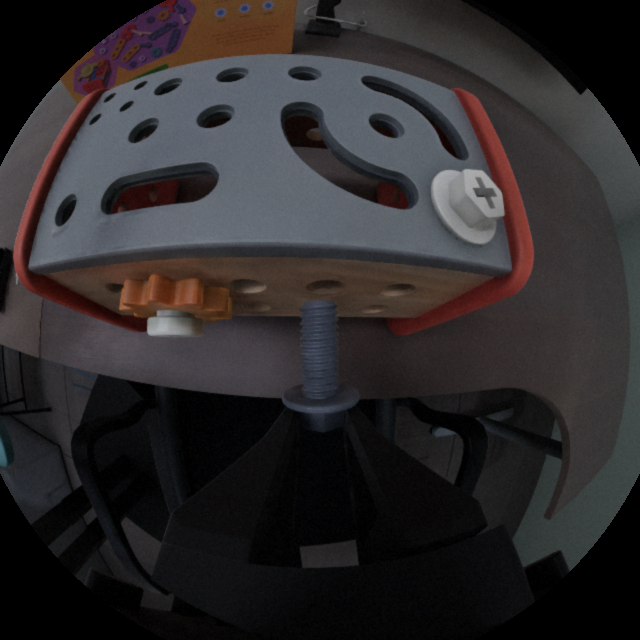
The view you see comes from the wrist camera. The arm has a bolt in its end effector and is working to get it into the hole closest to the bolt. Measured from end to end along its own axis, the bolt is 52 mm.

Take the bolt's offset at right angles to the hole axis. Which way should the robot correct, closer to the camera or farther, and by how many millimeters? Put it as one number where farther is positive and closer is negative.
+6.3 mm
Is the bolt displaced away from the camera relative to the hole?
No
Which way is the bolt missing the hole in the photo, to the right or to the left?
It's missing it to the left.
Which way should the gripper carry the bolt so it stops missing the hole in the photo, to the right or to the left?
It should carry it to the right.
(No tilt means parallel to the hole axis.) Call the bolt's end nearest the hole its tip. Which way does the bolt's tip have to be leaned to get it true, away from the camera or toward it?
Away
